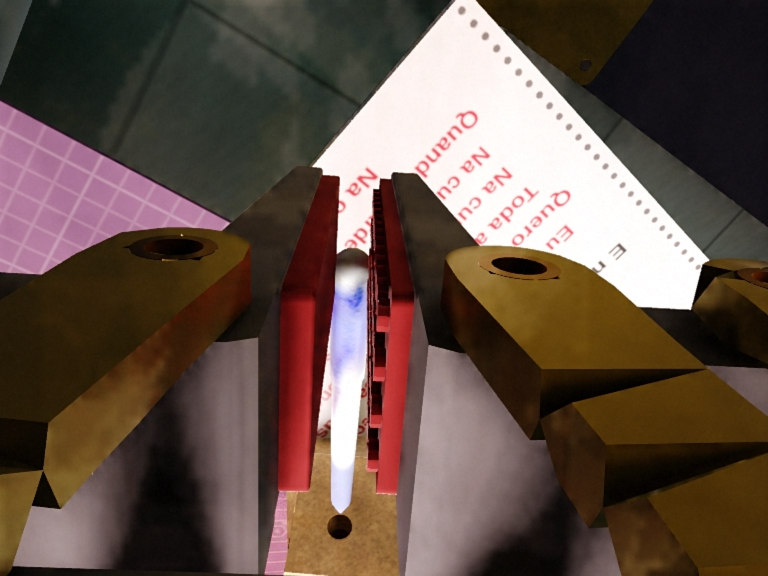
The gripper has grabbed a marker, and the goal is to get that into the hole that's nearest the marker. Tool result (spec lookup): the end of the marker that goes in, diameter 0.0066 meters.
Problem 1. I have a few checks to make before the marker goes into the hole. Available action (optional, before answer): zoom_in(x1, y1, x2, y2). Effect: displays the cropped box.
zoom_in(280, 460, 380, 560)
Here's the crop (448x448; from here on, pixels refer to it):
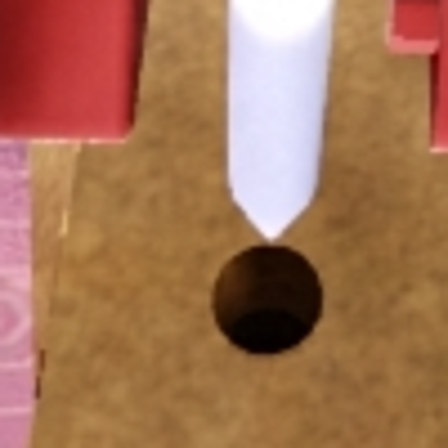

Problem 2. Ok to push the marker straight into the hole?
Not yet. Swing the marker's rear end 8 deg away from the camera, pivoting on its leading end. Shift the marker 1.3 mm towards the camera. Then push it straight in.
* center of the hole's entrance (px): (267, 298)
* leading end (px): (271, 228)
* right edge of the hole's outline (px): (324, 297)
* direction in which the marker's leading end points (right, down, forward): [-0.07, 0.57, 0.82]
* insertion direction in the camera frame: [-0.05, 0.68, 0.73]
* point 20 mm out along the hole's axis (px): (266, 197)
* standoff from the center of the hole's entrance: 11.1 mm
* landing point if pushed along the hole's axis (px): (271, 283)
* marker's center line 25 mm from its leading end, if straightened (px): (270, 89)
